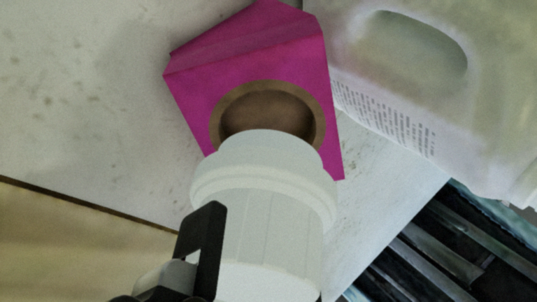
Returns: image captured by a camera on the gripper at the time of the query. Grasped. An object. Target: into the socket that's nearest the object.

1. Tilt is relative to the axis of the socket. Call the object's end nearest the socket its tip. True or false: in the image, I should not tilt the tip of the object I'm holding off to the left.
False
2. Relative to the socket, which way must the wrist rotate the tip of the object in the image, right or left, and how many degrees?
Left, 10 degrees
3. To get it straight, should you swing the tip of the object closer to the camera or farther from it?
farther
